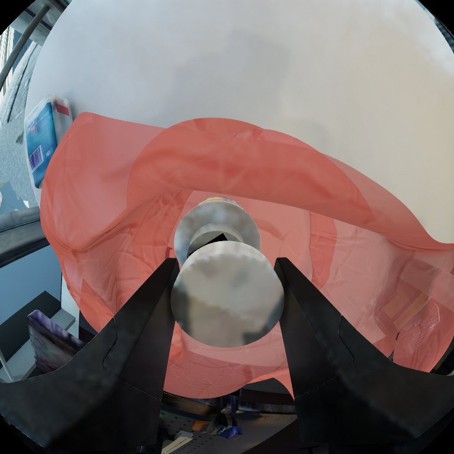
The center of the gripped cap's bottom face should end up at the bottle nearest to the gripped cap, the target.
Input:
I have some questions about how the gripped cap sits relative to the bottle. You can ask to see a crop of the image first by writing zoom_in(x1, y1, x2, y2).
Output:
zoom_in(170, 190, 330, 350)
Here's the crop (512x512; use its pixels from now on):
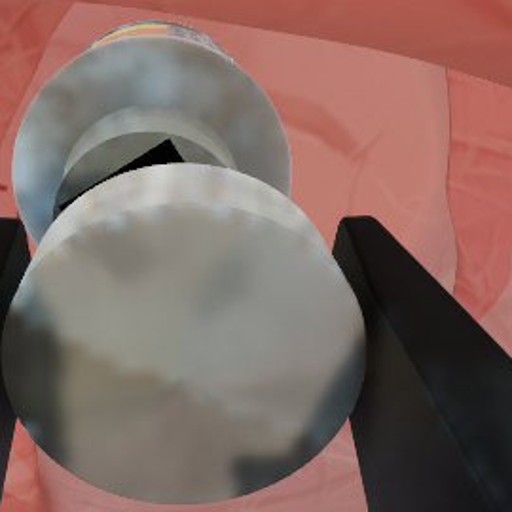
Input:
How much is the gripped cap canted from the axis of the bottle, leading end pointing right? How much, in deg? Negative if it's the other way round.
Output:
0
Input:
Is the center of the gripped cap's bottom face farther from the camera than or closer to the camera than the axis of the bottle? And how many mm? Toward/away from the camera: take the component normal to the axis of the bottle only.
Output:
2.2 mm farther
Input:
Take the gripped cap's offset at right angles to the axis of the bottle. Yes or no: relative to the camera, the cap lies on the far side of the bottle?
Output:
Yes
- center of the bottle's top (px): (148, 226)
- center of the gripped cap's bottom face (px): (182, 314)
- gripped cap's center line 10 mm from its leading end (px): (184, 356)
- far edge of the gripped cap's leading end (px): (180, 435)
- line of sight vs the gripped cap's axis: 29°
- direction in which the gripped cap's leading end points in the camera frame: [-0.02, -0.20, 0.98]
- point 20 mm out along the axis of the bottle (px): (145, 280)
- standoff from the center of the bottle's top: 25.5 mm
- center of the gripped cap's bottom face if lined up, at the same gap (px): (144, 299)
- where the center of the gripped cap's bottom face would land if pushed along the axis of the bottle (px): (178, 238)
